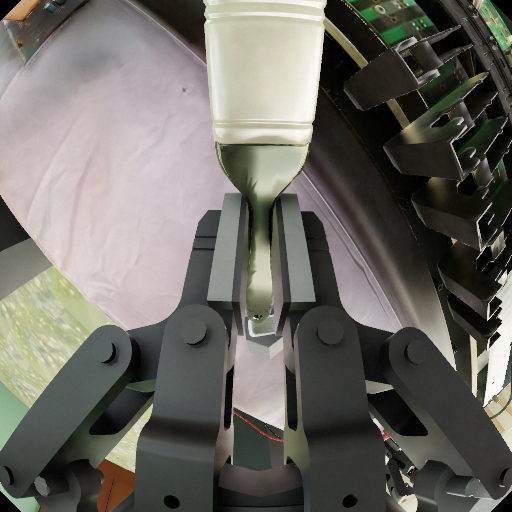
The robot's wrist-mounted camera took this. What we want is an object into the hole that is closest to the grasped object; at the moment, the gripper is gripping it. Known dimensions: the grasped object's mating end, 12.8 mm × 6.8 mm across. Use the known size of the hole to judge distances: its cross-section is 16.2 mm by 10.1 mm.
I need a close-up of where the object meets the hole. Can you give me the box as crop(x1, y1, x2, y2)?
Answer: crop(210, 270, 310, 370)
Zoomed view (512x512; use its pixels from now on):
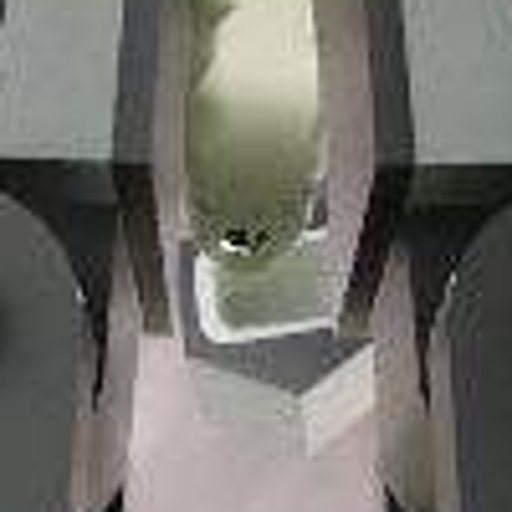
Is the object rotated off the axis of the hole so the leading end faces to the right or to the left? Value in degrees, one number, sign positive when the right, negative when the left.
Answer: -4.2
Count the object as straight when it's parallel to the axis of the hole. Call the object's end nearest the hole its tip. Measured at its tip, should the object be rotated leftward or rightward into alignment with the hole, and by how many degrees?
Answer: Rightward, 4.2°
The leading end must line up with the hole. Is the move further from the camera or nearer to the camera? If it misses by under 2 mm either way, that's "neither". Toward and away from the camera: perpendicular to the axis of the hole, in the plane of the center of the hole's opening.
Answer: Nearer
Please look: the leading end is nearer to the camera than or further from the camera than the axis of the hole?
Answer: Further
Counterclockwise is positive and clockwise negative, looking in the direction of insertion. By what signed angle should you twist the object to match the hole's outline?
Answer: +7.3°
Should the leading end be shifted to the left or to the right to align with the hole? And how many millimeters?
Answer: Right, 3.8 mm
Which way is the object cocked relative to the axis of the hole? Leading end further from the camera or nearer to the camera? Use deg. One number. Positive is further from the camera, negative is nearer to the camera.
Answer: 4.1
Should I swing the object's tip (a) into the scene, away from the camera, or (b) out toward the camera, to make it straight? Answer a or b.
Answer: b
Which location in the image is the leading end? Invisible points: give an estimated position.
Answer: x=245, y=251
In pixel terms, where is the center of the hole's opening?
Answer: x=283, y=283
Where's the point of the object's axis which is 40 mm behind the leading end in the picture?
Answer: x=249, y=69
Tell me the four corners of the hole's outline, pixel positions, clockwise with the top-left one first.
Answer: x=208, y=255, x=345, y=233, x=361, y=311, x=218, y=334
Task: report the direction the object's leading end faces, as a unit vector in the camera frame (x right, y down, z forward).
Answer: [0.00, 0.62, 0.79]
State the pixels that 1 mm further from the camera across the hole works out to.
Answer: 7.9
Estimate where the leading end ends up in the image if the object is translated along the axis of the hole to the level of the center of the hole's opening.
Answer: x=246, y=258
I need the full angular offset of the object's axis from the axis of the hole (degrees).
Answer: 5.9°
